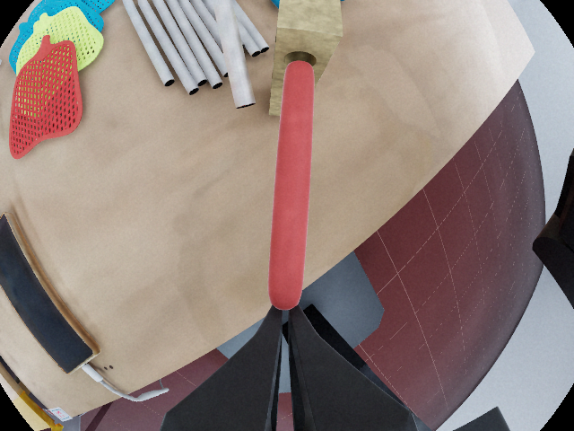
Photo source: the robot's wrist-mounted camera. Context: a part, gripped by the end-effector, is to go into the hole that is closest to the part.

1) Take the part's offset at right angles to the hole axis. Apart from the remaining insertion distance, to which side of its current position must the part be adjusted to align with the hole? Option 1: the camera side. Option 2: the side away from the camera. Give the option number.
2
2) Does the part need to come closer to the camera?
No.
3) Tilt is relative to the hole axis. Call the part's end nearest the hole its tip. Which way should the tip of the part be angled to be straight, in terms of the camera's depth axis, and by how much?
Toward the camera, 4°
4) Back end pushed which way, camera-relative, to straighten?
Away from the camera.
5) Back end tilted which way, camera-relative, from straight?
Toward the camera.
